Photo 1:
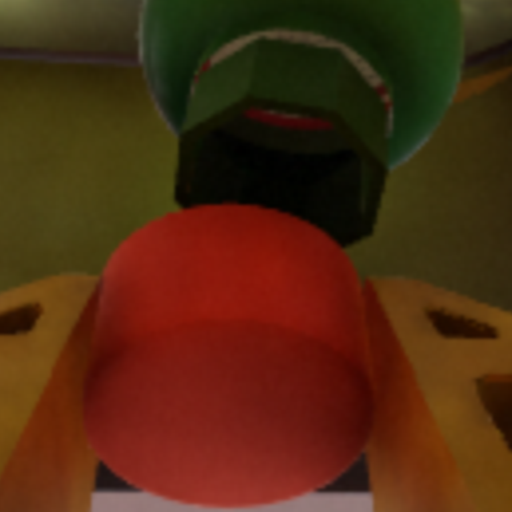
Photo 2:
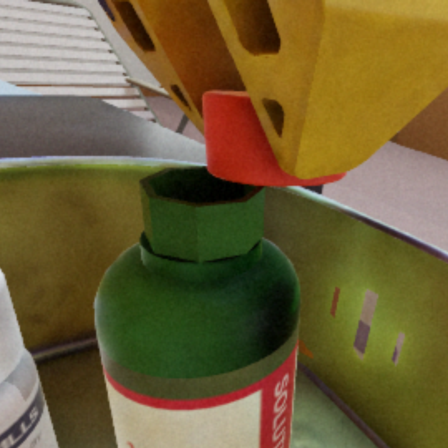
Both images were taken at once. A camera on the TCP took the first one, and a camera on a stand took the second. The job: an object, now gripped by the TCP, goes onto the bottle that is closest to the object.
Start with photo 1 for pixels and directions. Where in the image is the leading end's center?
x=230, y=297

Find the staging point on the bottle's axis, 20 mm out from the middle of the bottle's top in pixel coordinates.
x=253, y=351

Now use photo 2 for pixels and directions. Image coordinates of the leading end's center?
x=279, y=171

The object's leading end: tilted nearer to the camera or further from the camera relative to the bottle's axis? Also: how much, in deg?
7° nearer

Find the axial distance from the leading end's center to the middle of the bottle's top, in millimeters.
3

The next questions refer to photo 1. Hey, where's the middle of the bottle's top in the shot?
x=276, y=186

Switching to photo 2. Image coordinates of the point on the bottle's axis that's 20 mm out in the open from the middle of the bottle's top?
x=200, y=73

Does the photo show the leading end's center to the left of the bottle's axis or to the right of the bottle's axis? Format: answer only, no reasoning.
right

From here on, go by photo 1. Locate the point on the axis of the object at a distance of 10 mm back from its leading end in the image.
x=228, y=381

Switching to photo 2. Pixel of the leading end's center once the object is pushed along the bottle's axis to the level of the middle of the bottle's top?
x=279, y=183

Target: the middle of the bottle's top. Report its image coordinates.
x=204, y=183

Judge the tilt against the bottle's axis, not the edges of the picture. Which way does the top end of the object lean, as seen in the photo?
Left

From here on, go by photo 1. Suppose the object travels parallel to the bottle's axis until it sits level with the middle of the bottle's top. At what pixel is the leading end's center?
x=233, y=279

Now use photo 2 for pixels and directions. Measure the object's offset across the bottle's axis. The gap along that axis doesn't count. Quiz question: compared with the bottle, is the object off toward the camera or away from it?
Away from it

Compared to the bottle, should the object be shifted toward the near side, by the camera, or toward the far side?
Toward the near side, 2 mm.
